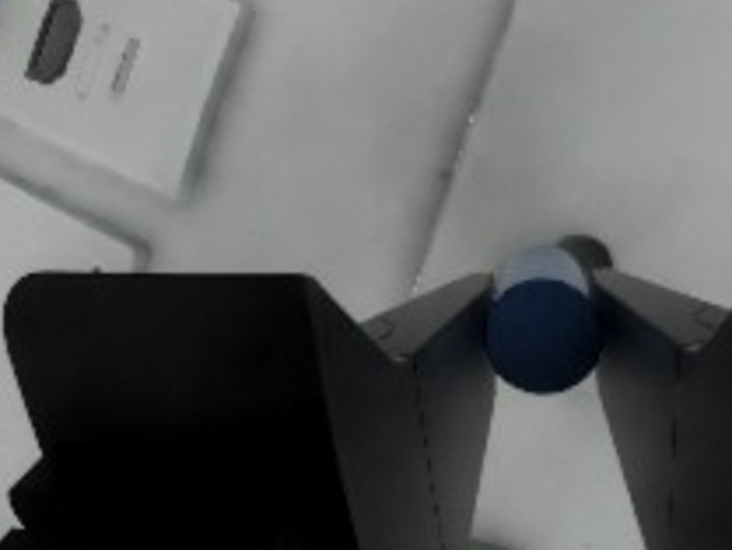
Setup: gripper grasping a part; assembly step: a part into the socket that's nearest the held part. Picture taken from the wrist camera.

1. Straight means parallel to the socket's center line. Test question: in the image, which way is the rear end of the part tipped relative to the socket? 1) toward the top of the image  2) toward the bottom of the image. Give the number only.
2
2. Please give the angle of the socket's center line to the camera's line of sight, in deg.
6 degrees
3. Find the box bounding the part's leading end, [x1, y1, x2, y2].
[504, 245, 582, 322]
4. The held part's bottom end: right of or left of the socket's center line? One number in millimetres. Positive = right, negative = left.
-7.5
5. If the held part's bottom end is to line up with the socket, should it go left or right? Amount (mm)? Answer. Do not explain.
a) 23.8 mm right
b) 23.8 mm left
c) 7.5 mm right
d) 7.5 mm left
c
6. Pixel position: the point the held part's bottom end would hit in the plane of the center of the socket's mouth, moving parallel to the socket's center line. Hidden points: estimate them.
(543, 282)
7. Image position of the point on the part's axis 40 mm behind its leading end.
(542, 321)
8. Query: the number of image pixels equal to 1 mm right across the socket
4.8
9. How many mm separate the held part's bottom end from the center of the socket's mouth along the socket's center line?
Can't tell exactly when looking along the axis: about 1 to 16 mm. A look from the side would help.
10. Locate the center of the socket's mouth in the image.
(579, 275)
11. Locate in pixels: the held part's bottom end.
(543, 283)
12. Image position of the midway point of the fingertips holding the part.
(535, 303)
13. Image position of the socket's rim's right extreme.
(619, 275)
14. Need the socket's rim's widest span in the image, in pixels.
80 px
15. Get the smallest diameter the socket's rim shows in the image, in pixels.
78 px
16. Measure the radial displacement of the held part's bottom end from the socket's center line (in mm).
7.6 mm
